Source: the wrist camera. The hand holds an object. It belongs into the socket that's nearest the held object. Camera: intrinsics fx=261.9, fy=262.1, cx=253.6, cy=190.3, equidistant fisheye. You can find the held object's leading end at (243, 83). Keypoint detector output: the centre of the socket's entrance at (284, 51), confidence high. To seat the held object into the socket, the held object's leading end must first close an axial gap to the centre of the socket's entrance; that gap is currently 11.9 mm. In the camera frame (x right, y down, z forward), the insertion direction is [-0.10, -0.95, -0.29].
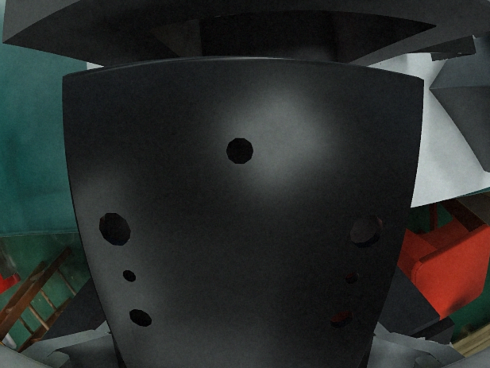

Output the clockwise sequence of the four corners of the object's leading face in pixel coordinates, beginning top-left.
(59, 74), (427, 77), (317, 97), (171, 95)
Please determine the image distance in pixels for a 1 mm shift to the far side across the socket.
0.7
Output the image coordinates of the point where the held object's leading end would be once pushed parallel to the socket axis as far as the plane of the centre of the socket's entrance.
(239, 43)
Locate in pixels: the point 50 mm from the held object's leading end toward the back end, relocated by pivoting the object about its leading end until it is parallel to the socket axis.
(260, 245)
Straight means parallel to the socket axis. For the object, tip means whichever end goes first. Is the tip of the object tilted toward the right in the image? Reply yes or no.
yes
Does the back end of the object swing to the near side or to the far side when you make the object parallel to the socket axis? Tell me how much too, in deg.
Far side, 1°
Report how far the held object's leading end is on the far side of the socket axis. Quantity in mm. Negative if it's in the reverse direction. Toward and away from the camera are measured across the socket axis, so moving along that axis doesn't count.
-16.1
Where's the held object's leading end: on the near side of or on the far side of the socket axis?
Near side
